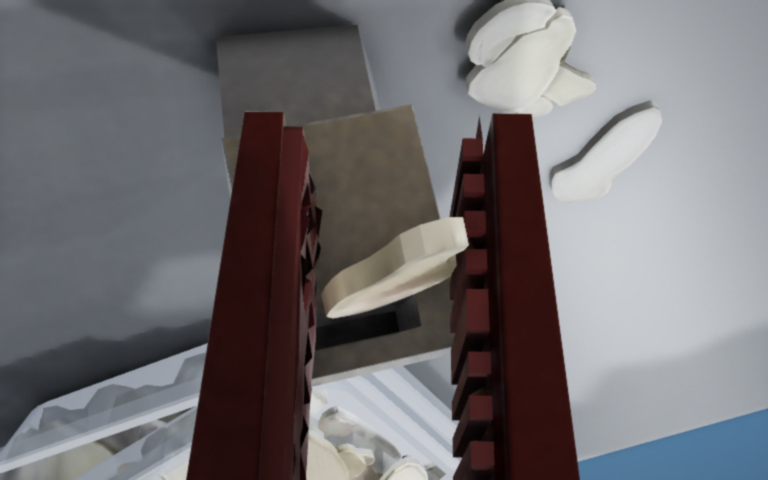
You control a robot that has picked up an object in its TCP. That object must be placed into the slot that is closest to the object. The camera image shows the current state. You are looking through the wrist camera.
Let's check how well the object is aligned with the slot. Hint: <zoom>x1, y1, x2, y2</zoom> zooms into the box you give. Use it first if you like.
<zoom>220, 210, 490, 480</zoom>
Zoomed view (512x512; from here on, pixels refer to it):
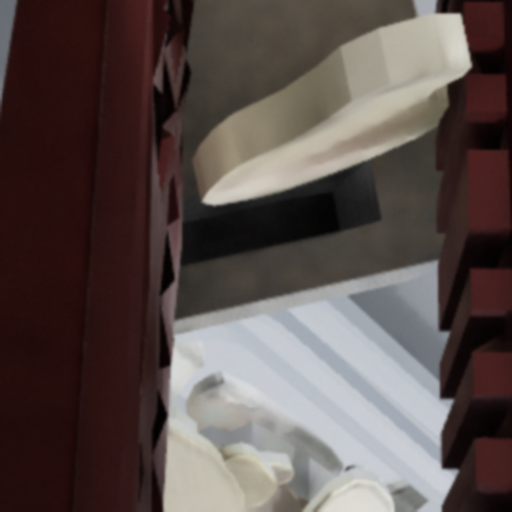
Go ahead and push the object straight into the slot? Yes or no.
No. Twist the object 6 deg clockwise, as seen from its rear end. Then push it straight in.
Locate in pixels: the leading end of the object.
[304, 163]
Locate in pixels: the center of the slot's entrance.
[267, 212]
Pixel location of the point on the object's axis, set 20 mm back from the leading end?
[348, 108]
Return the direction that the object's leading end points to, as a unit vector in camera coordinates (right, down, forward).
[-0.12, 0.21, 0.97]
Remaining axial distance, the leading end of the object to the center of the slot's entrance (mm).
Can't tell exactly when looking along the axis: probably 21 to 36 mm. A look from the side would help.
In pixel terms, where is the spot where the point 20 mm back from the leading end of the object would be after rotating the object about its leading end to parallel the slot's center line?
[351, 110]
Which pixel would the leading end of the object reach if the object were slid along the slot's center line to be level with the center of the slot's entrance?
[263, 208]
